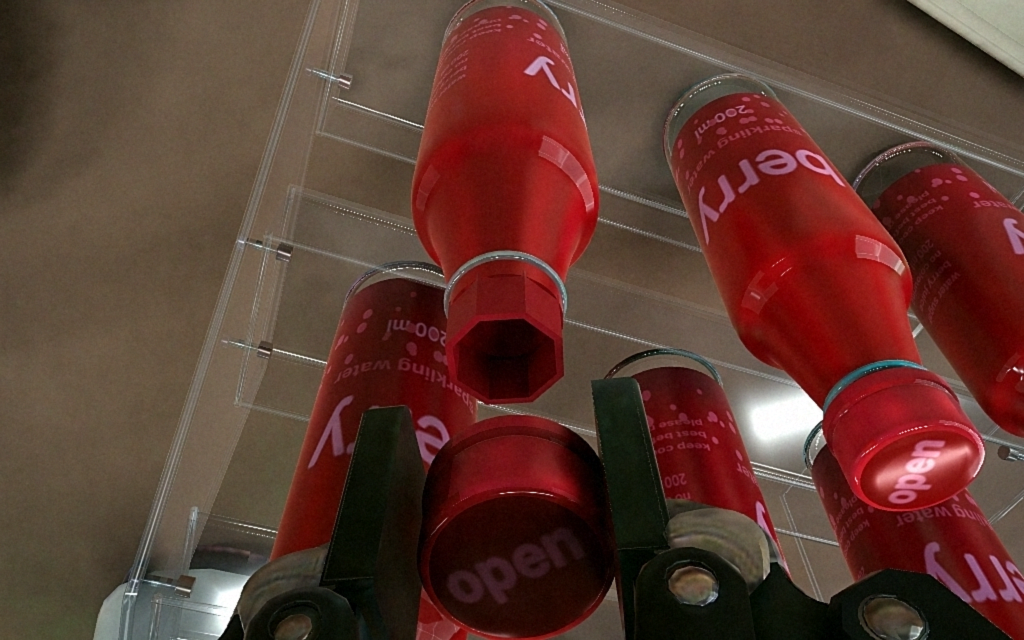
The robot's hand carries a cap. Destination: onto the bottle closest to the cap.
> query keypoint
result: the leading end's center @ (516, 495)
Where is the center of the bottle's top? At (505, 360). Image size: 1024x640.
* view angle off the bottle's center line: 39 degrees
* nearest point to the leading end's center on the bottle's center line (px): (505, 494)
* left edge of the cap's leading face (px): (424, 496)
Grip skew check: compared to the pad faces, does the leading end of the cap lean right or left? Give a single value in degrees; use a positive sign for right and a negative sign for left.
0
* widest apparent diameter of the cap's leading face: 184 px
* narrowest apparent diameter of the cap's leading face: 154 px
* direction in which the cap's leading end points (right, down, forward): [0.00, -0.38, 0.93]
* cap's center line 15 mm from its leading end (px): (516, 558)
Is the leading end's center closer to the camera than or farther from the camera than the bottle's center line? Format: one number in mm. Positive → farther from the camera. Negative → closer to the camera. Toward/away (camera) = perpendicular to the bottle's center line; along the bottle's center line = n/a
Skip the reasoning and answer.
0.4
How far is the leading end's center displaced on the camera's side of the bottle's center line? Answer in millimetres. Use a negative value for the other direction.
-0.4
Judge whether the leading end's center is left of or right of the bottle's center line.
right
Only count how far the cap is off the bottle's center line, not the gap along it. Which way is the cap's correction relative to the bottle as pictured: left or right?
Left
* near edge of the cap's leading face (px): (516, 414)
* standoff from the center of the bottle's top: 33.3 mm
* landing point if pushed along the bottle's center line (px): (514, 362)
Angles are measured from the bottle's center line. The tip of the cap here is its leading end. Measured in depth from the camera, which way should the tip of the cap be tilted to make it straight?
Toward the camera
